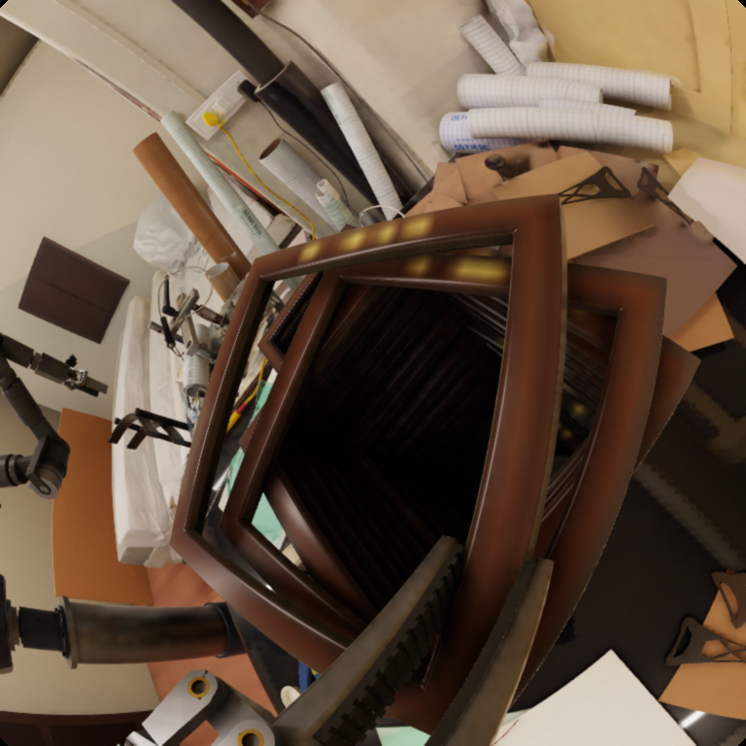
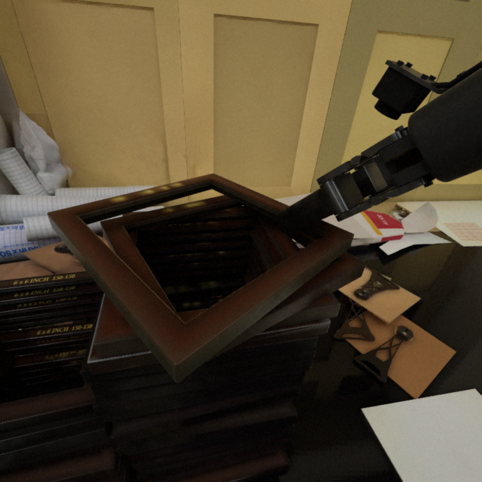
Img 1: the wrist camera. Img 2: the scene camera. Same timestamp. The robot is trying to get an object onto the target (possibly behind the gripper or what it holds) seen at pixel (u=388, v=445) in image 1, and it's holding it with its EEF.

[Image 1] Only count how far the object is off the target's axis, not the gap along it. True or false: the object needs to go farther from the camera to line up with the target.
False
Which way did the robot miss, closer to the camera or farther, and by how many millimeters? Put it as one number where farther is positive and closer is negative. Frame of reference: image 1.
+22.8 mm
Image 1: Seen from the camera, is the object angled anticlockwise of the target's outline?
Yes
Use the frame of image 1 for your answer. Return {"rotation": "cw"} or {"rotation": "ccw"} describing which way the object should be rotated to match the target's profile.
{"rotation": "cw"}
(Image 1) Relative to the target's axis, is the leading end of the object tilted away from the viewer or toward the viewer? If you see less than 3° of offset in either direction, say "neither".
neither
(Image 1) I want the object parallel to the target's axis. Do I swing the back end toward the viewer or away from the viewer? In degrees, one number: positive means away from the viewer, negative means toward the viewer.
0.9
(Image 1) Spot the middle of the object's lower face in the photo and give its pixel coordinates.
(330, 426)
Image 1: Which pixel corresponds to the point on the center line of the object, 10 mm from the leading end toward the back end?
(314, 420)
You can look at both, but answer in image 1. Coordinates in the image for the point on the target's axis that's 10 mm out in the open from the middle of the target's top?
(374, 441)
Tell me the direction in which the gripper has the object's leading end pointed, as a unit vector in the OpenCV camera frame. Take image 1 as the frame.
[0.55, 0.33, 0.76]
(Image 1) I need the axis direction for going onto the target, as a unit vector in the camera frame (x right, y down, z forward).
[0.57, 0.34, 0.75]
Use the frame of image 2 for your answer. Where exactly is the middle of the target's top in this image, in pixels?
(224, 240)
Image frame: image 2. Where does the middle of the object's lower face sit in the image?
(203, 238)
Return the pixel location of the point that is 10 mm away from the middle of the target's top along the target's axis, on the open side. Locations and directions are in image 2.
(224, 231)
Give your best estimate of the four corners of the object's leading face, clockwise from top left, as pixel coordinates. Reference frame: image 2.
(51, 228), (212, 184), (349, 248), (177, 385)
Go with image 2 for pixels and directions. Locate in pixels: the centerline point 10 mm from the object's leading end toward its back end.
(203, 228)
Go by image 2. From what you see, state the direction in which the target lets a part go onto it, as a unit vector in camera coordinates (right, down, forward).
[-0.06, 0.84, 0.55]
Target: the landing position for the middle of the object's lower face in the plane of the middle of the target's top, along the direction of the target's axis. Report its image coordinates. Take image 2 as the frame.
(203, 248)
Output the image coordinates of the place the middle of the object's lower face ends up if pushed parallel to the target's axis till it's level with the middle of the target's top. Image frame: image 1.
(346, 432)
